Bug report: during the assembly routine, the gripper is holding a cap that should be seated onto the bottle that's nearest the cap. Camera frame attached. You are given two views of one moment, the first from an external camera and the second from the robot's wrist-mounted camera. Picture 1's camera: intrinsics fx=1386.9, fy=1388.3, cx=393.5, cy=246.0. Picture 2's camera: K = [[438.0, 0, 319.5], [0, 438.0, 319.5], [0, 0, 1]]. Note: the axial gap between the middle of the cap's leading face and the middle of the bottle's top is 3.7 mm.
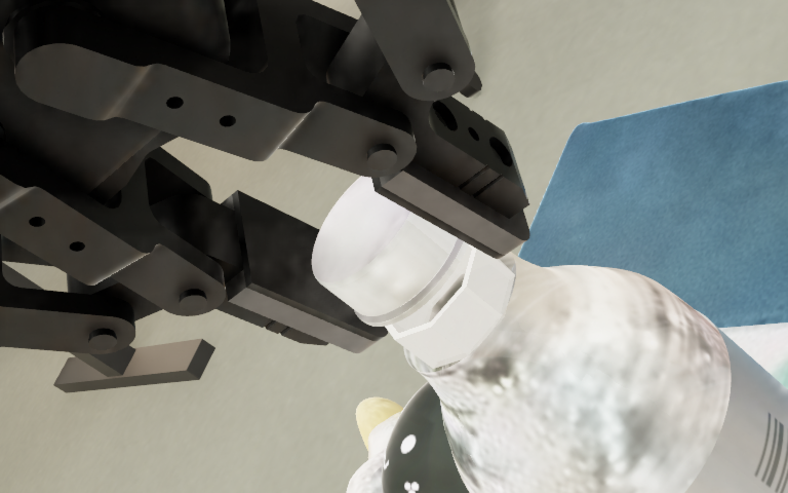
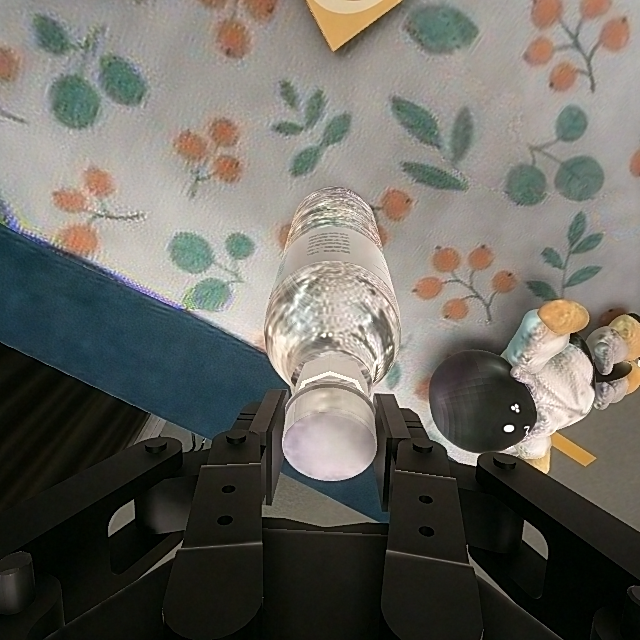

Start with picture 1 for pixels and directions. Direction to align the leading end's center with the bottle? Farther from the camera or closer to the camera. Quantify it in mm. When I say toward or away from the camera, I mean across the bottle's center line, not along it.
closer, 3.2 mm
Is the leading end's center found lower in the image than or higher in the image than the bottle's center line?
higher
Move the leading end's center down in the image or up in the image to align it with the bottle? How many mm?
down, 2.1 mm
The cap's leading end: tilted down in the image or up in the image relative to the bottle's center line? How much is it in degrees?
down, 1°
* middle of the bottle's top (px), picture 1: (427, 282)
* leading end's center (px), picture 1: (414, 258)
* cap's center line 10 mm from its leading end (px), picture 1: (378, 228)
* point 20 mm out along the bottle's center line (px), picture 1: (353, 224)
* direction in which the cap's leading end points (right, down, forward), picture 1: [0.69, 0.56, 0.46]
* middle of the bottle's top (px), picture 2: (330, 402)
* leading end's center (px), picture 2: (330, 418)
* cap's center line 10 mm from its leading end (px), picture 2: (329, 439)
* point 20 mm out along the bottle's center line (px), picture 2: (330, 444)
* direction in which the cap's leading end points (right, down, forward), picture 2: [0.04, -0.47, 0.88]
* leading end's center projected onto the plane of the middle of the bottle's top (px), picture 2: (330, 411)
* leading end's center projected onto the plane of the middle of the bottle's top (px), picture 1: (428, 268)
